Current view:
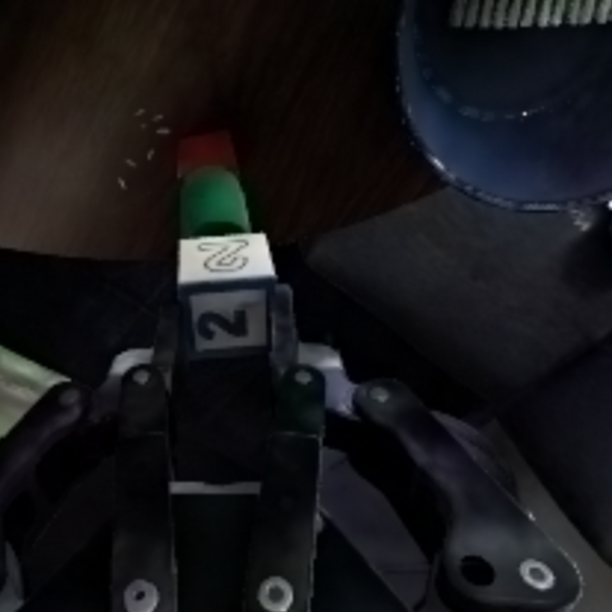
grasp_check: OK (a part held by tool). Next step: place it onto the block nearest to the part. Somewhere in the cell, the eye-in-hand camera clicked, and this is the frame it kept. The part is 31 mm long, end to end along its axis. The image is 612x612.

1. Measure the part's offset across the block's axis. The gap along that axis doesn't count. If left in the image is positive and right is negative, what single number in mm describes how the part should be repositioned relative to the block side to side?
+1.7 mm

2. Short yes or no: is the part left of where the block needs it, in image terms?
No

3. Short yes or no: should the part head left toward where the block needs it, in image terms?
Yes
